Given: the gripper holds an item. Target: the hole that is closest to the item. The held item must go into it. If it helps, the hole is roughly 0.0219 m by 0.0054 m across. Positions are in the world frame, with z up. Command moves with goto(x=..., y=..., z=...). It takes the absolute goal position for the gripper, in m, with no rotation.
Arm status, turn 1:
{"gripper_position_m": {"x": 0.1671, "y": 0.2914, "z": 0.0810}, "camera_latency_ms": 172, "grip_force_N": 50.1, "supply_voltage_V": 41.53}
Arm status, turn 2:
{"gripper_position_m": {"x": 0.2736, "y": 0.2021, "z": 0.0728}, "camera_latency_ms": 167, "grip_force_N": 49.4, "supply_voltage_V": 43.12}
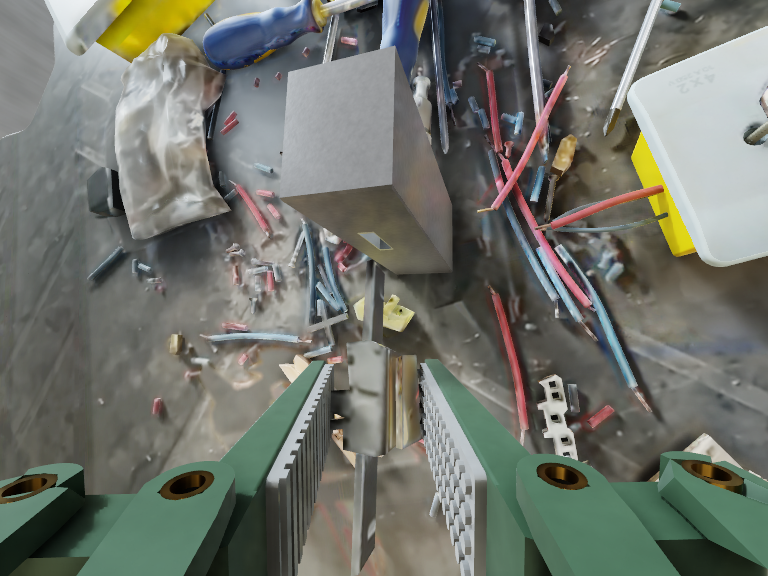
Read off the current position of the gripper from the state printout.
{"x": 0.2736, "y": 0.2021, "z": 0.0728}
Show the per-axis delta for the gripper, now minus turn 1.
{"x": 0.1065, "y": -0.0893, "z": -0.0082}
